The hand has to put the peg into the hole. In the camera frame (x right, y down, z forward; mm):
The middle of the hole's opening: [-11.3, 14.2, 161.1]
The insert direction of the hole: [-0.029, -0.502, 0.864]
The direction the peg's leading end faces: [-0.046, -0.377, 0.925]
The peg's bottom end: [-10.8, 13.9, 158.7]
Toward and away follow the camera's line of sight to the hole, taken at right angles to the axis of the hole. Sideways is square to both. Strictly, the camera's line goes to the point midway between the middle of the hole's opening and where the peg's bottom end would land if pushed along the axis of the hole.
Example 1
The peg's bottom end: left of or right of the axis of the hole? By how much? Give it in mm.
0 mm

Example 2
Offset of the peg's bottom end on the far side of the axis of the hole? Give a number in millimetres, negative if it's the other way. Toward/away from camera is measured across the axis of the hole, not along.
-2

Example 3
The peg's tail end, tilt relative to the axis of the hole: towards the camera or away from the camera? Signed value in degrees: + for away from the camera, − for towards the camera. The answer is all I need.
-8

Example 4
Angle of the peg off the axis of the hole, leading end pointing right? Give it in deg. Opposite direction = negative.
0
